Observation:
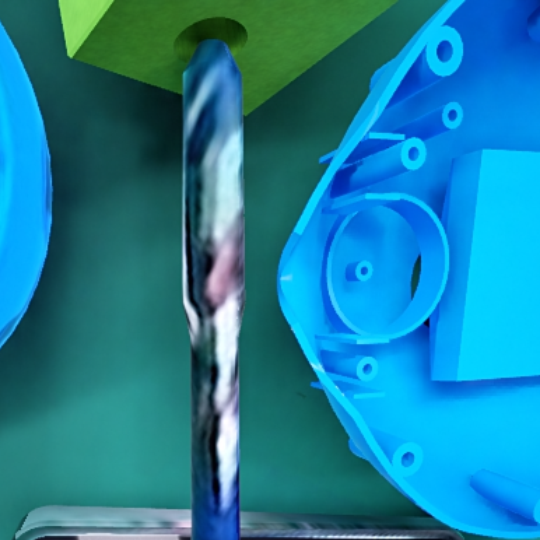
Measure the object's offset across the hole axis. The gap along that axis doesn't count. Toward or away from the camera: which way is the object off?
Toward the camera
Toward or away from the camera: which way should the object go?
Away from the camera
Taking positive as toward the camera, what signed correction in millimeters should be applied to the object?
-2 mm
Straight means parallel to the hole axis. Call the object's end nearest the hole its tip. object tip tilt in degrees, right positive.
9
